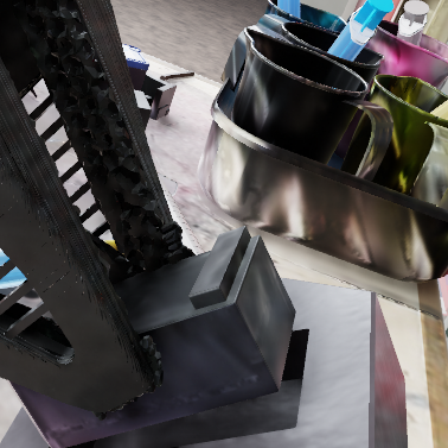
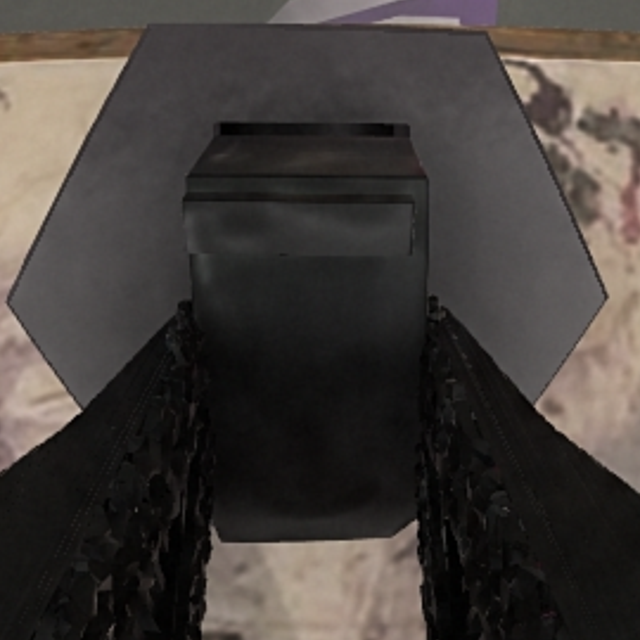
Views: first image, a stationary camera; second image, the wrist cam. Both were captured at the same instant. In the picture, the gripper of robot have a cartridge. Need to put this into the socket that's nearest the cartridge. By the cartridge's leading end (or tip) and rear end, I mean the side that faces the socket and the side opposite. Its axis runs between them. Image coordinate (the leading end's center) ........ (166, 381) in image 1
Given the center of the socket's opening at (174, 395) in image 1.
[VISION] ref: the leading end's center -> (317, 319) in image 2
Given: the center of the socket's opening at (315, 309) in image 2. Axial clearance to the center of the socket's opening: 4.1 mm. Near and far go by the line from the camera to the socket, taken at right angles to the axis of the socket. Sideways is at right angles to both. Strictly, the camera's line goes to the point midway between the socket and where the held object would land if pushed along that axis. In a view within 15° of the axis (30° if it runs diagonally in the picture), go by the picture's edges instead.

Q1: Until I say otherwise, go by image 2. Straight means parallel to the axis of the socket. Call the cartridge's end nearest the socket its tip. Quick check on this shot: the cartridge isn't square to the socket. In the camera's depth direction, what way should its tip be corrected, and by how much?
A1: Away from the camera, 4°
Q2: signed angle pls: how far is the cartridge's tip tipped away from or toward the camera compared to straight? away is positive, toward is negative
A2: -4°
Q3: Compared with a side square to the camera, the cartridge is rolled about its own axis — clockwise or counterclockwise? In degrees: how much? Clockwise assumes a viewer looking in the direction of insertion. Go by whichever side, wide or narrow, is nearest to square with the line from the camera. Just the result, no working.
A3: 2° counterclockwise
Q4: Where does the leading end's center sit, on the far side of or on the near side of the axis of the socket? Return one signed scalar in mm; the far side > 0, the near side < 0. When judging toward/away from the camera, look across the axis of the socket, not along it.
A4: +0.1
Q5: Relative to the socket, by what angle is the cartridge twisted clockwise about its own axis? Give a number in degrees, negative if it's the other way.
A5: -1
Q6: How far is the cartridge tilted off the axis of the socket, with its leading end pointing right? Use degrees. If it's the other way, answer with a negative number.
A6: +6
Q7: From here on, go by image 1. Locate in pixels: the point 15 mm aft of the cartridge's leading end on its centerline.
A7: (134, 324)
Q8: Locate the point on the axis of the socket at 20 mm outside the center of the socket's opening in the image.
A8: (136, 323)
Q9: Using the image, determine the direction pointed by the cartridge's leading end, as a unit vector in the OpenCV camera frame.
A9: [0.42, 0.86, 0.29]
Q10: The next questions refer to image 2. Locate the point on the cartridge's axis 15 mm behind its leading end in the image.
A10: (315, 371)
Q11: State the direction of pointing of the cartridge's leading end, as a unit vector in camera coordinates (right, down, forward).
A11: [-0.01, -0.26, 0.97]
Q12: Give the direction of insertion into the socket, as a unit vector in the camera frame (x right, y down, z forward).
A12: [-0.10, -0.18, 0.98]
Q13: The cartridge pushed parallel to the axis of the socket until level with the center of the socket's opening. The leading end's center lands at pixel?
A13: (315, 309)
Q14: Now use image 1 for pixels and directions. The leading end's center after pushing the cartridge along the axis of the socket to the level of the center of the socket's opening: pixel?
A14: (173, 396)
